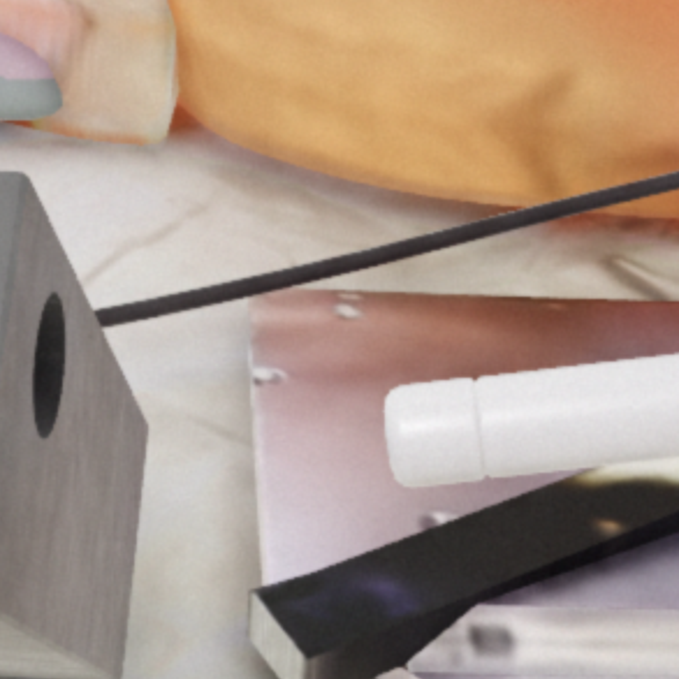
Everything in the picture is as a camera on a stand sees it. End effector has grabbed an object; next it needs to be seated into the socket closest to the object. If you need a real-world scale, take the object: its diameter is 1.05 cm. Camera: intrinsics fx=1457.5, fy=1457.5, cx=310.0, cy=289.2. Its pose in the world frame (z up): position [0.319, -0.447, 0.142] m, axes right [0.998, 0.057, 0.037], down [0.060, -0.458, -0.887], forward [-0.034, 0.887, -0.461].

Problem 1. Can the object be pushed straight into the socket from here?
No. Tilt the object's tail end 10° down in the image and 7° farther from the camera, pivoting on its leading end. Shift the object 5 mm up in the image and 7 mm closer to the camera. Then slide it straight in.

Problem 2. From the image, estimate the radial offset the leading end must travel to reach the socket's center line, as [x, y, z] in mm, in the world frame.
[0.0, -2.9, 7.9]

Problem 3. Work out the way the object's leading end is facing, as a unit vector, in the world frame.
[-0.98, 0.00, -0.21]

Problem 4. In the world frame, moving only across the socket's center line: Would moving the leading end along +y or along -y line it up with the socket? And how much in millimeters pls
3 mm -y

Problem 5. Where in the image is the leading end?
(389, 438)

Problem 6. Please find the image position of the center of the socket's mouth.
(49, 365)

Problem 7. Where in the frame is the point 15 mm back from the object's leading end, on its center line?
(534, 421)

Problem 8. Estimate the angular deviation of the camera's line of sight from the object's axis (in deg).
85

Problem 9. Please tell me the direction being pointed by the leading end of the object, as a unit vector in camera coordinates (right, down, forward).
[-0.98, 0.12, 0.13]

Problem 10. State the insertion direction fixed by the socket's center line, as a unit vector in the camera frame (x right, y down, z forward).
[-1.00, -0.06, 0.03]

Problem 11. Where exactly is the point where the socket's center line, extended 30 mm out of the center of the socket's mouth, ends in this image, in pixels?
(349, 384)

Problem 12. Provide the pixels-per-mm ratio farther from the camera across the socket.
2.1

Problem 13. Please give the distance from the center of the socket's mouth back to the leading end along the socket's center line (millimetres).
34

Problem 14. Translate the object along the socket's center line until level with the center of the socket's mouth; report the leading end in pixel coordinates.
(59, 417)

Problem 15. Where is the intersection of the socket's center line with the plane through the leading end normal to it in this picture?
(393, 387)

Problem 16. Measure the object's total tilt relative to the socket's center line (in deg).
12
